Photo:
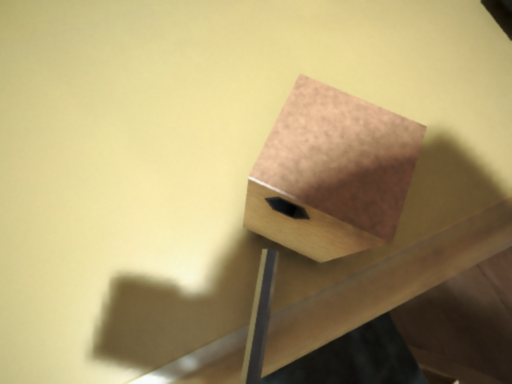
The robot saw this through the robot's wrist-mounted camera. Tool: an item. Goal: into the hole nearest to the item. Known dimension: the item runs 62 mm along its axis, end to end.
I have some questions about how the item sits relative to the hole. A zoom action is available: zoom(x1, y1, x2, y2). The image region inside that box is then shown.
zoom(140, 130, 380, 370)
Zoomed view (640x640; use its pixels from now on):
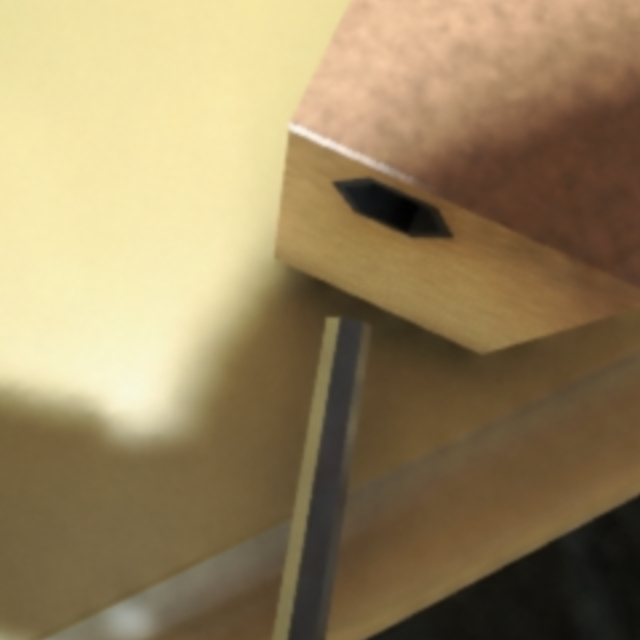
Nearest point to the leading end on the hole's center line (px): (347, 313)
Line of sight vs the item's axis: 81°

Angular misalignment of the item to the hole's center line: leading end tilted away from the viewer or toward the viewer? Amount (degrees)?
1° away
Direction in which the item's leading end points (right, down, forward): [0.18, -0.92, 0.34]

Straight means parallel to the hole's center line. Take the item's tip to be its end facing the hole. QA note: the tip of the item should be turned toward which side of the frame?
Right
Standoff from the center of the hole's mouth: 11 mm
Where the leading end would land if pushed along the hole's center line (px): (391, 223)
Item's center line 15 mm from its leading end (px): (322, 489)
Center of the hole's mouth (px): (392, 209)
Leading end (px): (349, 321)

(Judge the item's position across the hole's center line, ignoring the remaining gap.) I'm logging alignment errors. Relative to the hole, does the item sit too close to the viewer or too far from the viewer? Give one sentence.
It sits too far from the viewer.
